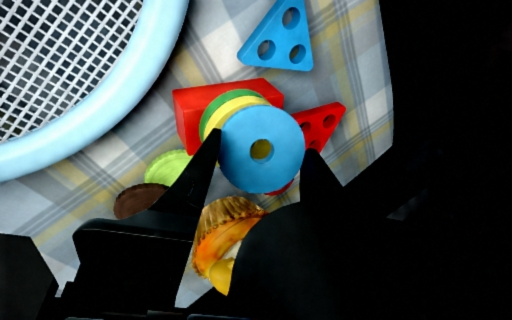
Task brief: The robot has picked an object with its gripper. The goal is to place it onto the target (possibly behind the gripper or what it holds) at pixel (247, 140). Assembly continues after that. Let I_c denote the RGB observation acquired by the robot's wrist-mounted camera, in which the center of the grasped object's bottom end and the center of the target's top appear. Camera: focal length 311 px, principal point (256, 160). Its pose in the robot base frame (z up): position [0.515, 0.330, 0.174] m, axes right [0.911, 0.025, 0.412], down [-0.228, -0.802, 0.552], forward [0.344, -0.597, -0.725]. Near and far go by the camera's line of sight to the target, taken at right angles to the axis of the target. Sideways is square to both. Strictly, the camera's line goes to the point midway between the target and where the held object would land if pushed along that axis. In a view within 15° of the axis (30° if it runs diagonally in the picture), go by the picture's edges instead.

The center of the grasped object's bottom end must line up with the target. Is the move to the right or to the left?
Left
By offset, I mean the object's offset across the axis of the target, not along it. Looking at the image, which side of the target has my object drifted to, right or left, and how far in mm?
Right, 2.3 mm
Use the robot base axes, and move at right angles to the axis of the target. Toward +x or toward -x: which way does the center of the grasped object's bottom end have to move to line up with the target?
-x
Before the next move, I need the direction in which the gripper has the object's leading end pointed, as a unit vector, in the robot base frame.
[0.23, -0.38, -0.90]
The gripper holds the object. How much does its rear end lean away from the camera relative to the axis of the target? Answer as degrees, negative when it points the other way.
-26.4
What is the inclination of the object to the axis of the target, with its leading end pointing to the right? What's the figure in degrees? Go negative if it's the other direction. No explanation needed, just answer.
0.0
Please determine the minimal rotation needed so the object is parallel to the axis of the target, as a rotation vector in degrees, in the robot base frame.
[22, 14, 0]
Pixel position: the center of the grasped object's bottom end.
(259, 147)
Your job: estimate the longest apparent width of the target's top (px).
83 px
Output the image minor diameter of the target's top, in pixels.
64 px
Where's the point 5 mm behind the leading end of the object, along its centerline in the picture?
(261, 150)
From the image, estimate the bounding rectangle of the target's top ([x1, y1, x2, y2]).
[207, 102, 283, 173]
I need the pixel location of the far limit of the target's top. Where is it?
(265, 162)
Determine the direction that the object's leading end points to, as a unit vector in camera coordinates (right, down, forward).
[-0.16, -0.25, 0.96]
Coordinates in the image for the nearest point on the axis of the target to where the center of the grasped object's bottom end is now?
(255, 150)
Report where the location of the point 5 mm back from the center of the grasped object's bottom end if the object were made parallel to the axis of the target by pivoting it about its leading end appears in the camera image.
(263, 153)
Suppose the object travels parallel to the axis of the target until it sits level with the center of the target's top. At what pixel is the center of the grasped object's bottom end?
(251, 137)
